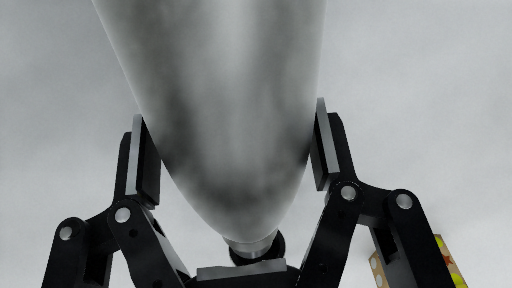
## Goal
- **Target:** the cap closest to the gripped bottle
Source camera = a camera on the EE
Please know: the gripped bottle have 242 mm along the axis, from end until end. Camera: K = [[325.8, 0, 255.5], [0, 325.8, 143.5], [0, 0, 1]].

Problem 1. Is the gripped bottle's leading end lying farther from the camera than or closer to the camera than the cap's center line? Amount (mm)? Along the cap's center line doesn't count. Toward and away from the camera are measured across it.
Farther, 2.2 mm
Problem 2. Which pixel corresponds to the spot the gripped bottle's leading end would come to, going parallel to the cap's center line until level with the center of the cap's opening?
[251, 242]
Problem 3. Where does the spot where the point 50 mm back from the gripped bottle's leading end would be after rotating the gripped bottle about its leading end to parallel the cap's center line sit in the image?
[245, 195]
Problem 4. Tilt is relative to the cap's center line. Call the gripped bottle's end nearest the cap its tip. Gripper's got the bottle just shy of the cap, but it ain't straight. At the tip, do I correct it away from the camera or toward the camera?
Toward
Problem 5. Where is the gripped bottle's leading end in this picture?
[250, 236]
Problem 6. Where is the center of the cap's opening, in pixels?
[256, 244]
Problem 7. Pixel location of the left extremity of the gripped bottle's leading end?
[228, 239]
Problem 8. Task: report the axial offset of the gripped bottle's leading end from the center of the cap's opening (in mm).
8.9 mm
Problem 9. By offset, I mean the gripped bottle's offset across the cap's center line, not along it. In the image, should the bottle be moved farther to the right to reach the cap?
Yes
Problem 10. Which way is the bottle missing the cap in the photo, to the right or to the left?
It's missing it to the left.
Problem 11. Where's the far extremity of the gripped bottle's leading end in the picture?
[248, 216]
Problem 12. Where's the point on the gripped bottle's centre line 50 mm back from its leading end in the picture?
[245, 200]
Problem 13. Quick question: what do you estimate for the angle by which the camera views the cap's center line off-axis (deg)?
28 deg
